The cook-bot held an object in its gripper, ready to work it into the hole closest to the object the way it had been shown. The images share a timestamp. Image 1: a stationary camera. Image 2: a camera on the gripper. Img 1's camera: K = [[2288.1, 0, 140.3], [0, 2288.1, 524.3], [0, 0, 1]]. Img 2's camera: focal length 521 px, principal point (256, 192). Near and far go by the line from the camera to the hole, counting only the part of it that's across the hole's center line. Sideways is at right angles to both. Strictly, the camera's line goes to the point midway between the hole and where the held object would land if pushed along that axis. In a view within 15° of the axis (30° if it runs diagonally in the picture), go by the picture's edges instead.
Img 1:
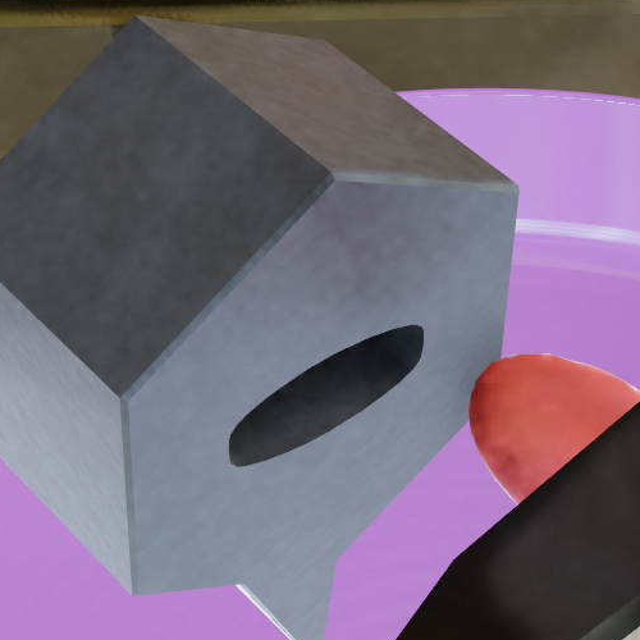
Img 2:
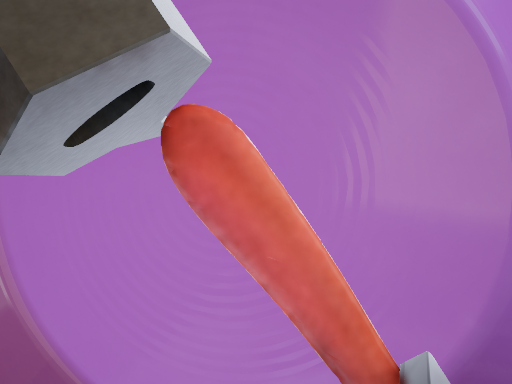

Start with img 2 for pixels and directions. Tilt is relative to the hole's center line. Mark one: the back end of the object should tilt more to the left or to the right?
left

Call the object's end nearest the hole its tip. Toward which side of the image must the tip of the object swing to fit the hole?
Right

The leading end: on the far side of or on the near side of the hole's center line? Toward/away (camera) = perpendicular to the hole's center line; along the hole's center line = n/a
Near side

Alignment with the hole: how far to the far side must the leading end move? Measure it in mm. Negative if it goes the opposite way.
6

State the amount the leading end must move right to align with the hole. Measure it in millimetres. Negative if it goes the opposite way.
-12

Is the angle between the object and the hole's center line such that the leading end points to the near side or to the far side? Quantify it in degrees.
5.4° to the near side

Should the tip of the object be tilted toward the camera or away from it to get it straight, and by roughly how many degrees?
Away from the camera, 5.4°
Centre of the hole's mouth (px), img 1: (328, 395)
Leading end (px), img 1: (492, 364)
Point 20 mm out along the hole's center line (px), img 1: (461, 513)
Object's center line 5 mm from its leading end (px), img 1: (525, 396)
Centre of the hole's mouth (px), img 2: (109, 114)
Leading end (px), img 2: (173, 108)
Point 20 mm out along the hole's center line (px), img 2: (157, 189)
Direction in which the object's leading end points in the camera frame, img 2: [-0.57, -0.82, -0.01]
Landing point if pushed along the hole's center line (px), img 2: (151, 75)
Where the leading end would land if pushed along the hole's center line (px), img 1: (434, 317)

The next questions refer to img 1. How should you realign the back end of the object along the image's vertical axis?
Tilt it up

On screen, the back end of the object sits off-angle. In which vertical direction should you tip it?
Up
